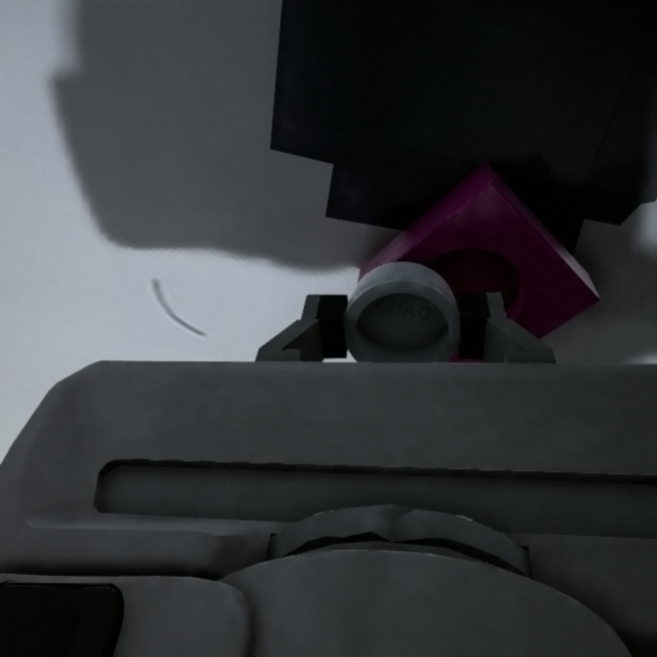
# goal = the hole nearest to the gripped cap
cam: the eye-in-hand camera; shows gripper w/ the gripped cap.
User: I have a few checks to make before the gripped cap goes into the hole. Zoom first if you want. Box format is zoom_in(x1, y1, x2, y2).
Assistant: zoom_in(250, 80, 650, 480)
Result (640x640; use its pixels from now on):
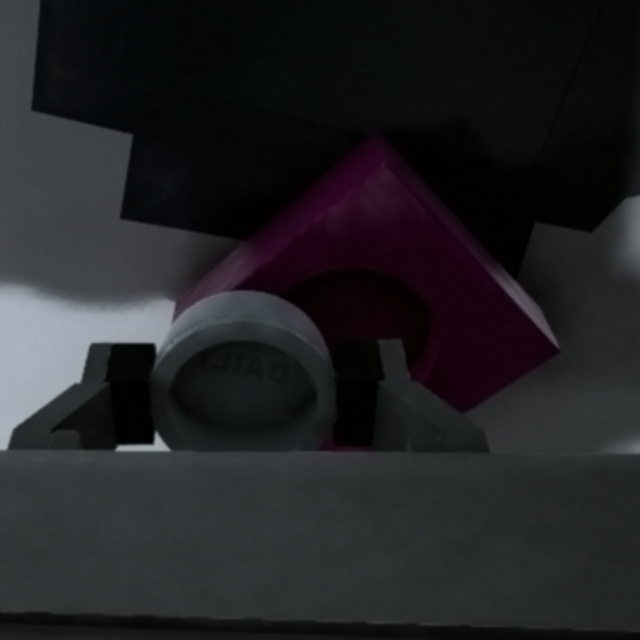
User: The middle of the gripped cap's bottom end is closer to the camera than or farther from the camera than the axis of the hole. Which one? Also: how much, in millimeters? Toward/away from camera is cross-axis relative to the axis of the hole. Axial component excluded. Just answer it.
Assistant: Closer, 6.3 mm
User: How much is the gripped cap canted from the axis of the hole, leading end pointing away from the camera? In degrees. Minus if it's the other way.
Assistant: 1
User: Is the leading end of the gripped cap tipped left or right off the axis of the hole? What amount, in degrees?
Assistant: Left, 1°
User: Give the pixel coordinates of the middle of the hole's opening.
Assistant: (346, 348)
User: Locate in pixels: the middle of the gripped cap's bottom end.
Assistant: (242, 361)
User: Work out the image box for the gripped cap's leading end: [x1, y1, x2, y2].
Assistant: [161, 288, 324, 428]
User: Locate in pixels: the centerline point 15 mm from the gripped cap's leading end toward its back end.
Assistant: (241, 395)
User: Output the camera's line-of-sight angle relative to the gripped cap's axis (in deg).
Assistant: 30°
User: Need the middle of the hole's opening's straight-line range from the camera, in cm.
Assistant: 23.5 cm
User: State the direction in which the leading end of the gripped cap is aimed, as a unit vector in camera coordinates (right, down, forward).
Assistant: [0.12, -0.53, 0.84]
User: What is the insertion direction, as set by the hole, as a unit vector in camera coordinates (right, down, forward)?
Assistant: [0.13, -0.55, 0.83]
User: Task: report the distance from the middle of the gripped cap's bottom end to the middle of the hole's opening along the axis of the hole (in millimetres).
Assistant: 14.9 mm
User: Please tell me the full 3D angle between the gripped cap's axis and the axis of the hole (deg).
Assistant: 1°
